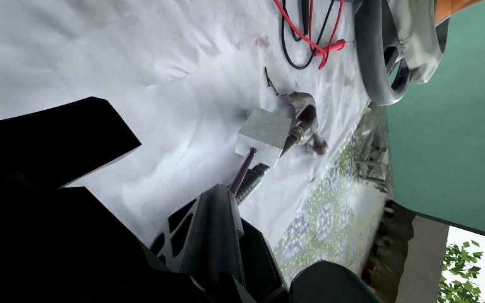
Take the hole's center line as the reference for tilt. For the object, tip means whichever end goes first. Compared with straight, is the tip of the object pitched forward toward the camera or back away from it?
The tip is pitched forward toward the camera.
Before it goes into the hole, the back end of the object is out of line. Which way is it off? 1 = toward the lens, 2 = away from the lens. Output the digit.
2
